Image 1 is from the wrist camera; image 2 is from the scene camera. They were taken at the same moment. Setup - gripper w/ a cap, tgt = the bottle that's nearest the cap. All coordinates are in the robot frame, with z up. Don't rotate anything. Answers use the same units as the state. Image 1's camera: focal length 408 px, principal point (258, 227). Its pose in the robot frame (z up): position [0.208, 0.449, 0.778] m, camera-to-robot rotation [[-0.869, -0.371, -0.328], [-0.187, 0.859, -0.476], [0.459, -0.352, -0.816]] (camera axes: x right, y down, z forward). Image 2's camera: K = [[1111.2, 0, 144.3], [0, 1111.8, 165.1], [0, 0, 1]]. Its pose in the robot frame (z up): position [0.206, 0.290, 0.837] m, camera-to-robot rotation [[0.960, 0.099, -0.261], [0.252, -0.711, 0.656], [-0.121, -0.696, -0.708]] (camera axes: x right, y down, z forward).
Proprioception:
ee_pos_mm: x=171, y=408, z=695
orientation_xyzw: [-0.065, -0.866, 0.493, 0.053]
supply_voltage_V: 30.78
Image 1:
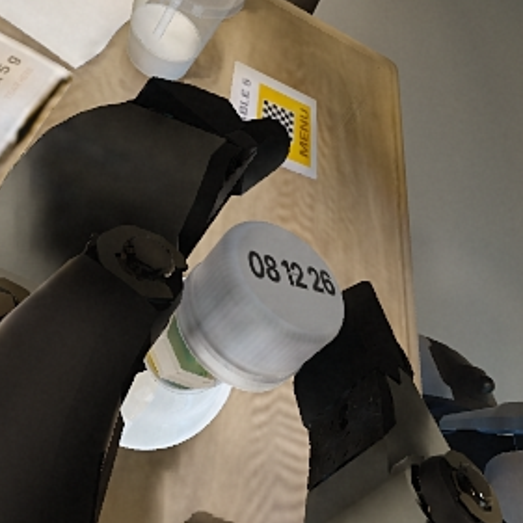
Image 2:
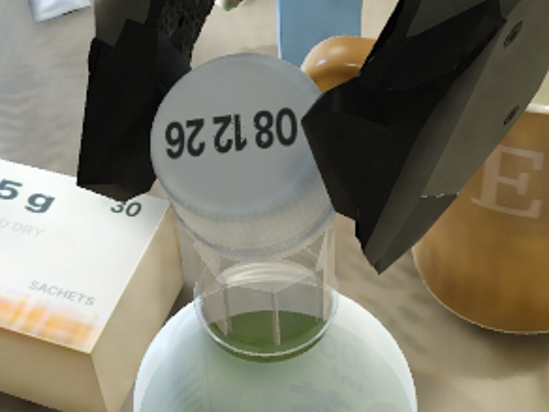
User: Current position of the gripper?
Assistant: x=171, y=408, z=695
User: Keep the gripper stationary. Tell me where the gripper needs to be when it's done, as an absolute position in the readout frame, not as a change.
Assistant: x=171, y=408, z=695
